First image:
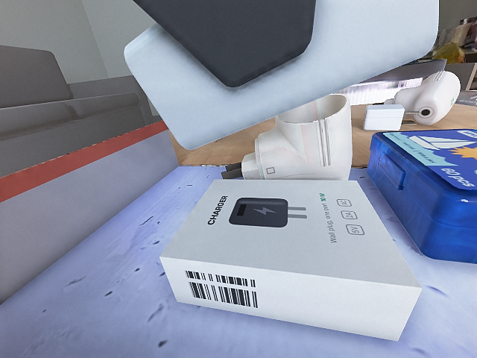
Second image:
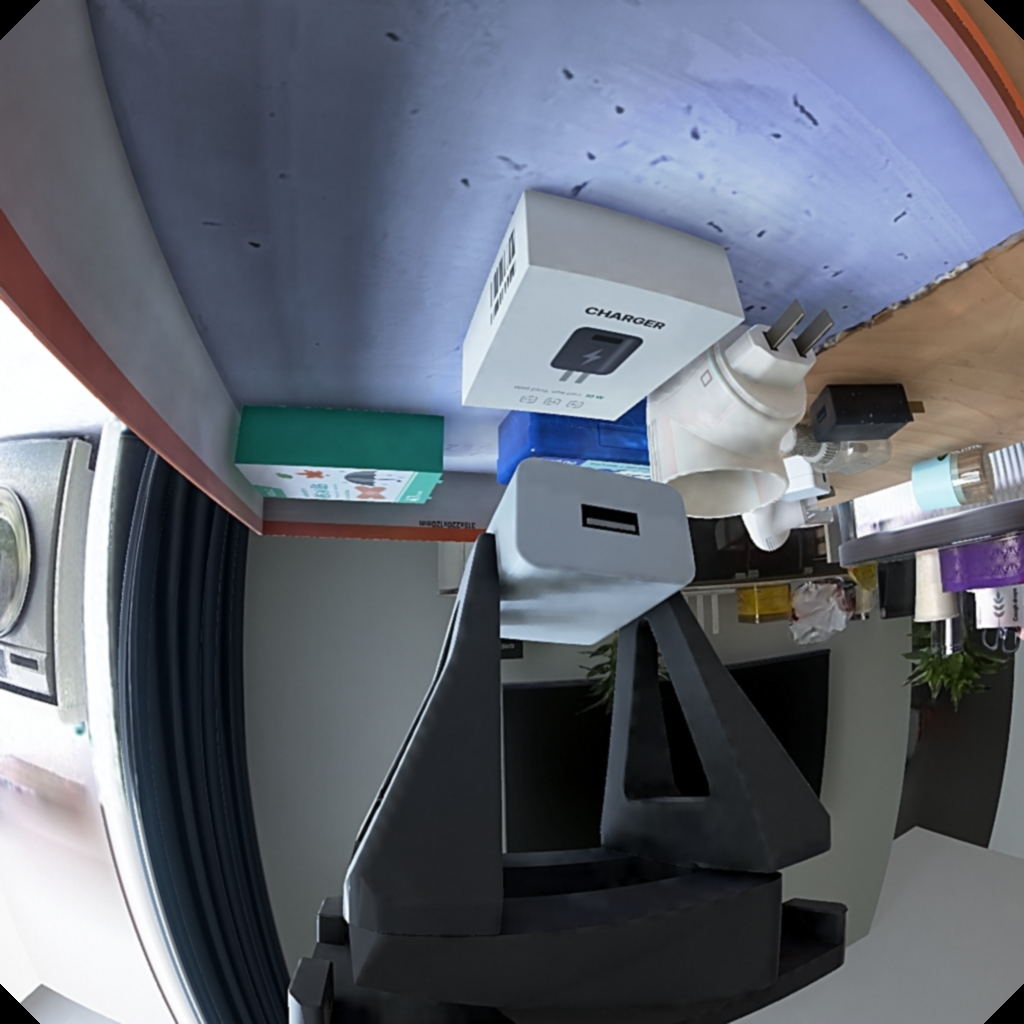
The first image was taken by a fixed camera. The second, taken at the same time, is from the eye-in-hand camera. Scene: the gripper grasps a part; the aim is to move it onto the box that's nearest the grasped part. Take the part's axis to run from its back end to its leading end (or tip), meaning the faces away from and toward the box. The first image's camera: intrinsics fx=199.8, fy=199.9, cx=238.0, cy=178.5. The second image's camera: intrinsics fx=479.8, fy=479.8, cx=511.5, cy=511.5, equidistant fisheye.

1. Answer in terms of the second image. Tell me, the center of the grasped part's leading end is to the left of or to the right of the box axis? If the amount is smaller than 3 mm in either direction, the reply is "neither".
left
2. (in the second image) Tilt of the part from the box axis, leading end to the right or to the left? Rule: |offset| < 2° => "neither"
neither
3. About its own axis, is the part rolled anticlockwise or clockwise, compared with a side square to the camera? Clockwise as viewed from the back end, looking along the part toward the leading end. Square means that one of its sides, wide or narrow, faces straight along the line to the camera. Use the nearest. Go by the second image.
clockwise
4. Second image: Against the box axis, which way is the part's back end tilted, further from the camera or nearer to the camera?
nearer
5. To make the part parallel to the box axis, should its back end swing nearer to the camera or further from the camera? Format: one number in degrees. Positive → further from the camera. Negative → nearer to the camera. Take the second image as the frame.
20
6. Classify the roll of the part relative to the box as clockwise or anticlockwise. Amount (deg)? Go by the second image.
anticlockwise, 1°
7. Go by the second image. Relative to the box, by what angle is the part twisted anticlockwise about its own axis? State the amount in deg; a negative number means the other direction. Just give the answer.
1
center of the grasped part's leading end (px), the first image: [283, 95]
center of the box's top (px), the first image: [276, 211]
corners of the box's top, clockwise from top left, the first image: [214, 178], [357, 179], [425, 290], [157, 257]
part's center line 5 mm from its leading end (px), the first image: [276, 77]
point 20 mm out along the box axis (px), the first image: [274, 165]
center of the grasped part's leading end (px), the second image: [566, 522]
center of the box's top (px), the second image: [585, 364]
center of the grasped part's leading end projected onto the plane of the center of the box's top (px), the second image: [558, 366]
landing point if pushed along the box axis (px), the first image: [284, 222]
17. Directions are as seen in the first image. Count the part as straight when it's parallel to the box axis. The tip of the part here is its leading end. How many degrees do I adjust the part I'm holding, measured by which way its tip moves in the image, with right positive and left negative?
-19°
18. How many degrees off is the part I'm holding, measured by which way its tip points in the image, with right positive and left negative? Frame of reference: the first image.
19°
